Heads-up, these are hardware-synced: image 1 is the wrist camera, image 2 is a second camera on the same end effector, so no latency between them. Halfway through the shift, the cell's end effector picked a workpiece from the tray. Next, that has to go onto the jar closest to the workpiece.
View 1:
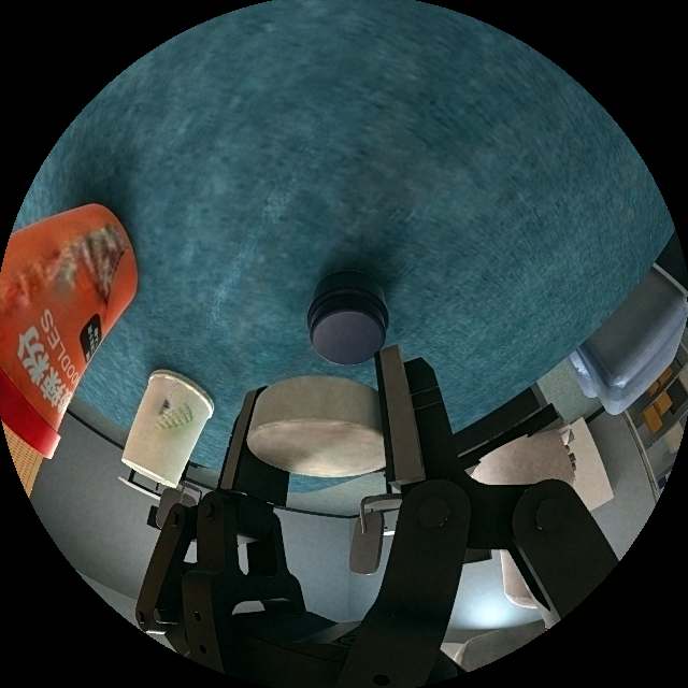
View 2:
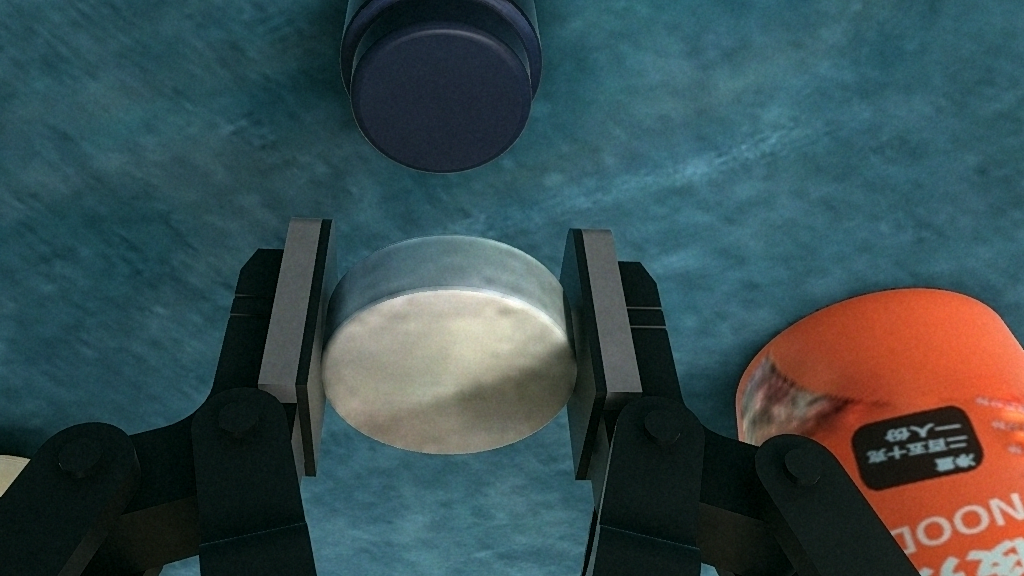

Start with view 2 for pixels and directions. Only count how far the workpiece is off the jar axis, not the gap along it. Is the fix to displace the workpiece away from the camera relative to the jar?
No

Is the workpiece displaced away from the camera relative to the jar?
Yes

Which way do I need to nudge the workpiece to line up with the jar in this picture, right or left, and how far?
Left, 1.7 mm
